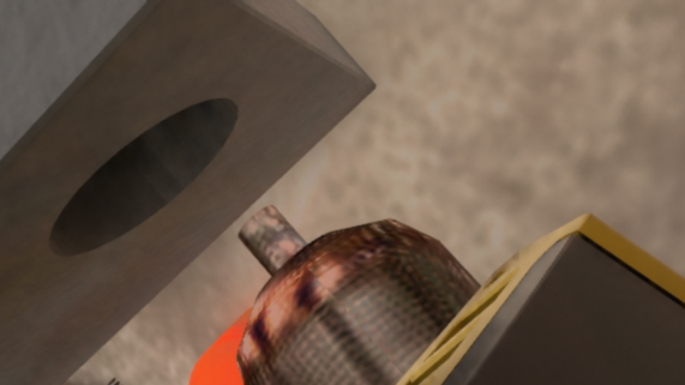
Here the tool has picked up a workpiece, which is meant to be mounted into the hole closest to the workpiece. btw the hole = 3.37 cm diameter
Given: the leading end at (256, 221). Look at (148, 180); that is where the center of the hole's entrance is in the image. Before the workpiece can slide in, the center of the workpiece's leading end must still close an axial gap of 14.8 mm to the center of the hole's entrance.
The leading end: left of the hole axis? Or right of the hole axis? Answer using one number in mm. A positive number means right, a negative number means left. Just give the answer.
8.0
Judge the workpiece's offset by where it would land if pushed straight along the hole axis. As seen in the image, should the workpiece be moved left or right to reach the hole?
Left
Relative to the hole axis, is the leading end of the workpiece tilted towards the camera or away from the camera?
Away
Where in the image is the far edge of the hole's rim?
(170, 201)
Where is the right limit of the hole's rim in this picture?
(238, 105)
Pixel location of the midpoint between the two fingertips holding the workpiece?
(440, 361)
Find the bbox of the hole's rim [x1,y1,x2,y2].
[49, 97, 238, 256]
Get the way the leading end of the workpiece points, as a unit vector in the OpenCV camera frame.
[-0.64, -0.74, 0.20]
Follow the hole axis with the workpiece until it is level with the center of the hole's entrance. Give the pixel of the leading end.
(190, 144)
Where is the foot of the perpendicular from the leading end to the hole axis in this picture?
(213, 257)
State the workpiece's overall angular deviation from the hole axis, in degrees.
6.3 deg
